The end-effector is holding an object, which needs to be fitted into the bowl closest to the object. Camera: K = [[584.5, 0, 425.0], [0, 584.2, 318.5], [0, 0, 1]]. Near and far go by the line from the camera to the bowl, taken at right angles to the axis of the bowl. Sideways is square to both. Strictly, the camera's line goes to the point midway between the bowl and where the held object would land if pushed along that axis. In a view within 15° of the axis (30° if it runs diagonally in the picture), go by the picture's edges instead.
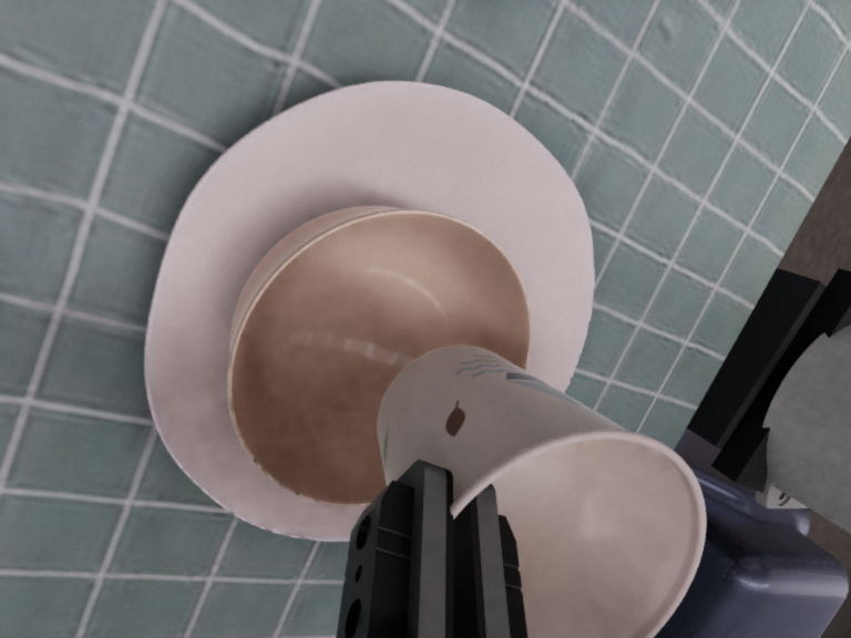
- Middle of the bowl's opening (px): (396, 370)
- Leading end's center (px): (449, 413)
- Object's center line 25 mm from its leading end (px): (477, 452)
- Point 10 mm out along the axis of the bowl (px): (407, 382)
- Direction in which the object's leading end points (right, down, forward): [-0.29, -0.32, 0.90]
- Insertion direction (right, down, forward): [-0.42, -0.36, 0.83]
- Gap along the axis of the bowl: 23.1 mm
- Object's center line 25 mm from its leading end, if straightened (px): (487, 454)
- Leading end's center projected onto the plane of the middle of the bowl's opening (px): (421, 382)
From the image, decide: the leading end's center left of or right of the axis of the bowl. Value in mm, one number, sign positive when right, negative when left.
3.7
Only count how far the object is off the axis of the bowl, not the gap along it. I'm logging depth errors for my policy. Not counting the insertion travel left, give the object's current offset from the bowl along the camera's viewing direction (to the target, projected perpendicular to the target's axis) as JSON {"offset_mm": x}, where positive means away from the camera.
{"offset_mm": 11.7}
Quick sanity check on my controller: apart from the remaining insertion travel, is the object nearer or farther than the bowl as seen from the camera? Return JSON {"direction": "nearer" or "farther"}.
{"direction": "farther"}
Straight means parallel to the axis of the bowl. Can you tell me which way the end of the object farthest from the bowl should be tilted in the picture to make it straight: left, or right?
Right
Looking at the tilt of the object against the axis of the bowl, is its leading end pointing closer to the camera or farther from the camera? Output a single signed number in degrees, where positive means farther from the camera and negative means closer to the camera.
7
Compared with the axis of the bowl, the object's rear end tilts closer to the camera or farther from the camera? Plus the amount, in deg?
7° closer
